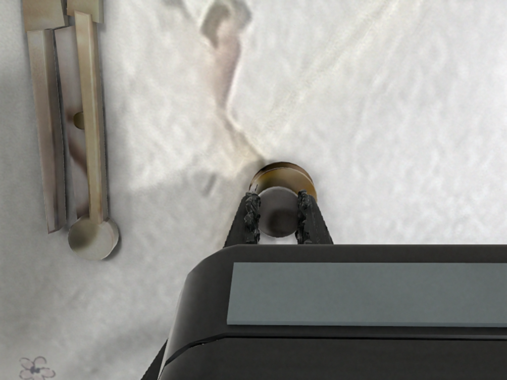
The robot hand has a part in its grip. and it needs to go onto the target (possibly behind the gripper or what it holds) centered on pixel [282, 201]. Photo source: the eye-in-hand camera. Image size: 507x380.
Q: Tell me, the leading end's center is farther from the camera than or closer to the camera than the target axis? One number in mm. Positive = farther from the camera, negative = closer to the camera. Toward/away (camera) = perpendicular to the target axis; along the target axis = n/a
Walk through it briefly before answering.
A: Leading end at (277, 210), target at (282, 201)
Gap along the axis ≈ 1.3 mm
Pushed straight on, it lands at (277, 208)
Its miss has a component of 7.0 px farther from the camera
Scale that way ≈ 2.75 px/mm
Offset = 7.0 / 2.75 = 2.5 mm
=> 2.5
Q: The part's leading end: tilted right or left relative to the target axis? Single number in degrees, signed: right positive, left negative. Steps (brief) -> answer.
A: Leading end at (277, 210)
10 mm back along its center line: (278, 219)
If it were straight, that would be at (278, 221)
The difference has a component of 0.2 px left
At about 3.15 px/mm, that's 0.2 / 3.15 = 0.1 mm
Its back end leans asin(0.1 / 10) = 1° that way, so its leading end points right
=> 1
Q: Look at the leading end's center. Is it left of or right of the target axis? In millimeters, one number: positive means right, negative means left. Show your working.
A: Leading end at (277, 210), target at (282, 201)
Gap along the axis ≈ 1.3 mm
Pushed straight on, it lands at (277, 208)
Its miss has a component of 5.5 px left
Scale that way ≈ 2.94 px/mm
Offset = 5.5 / 2.94 = 1.9 mm
=> -1.9
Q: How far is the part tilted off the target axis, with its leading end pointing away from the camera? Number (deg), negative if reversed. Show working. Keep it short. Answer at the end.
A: Leading end at (277, 210)
10 mm back along its center line: (278, 219)
If it were straight, that would be at (278, 221)
The difference has a component of 2.6 px closer to the camera
At about 2.91 px/mm, that's 2.6 / 2.91 = 0.9 mm
Its back end leans asin(0.9 / 10) = 5° that way, so its leading end points farther from the camera
=> 5
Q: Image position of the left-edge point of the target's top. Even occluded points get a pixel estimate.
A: (247, 204)
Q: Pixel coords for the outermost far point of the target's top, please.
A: (285, 233)
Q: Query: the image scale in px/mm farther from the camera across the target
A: 2.8
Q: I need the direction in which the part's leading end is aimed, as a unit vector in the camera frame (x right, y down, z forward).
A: [0.04, -0.24, 0.97]
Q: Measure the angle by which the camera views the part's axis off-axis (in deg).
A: 16 deg
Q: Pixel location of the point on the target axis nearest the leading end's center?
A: (282, 202)
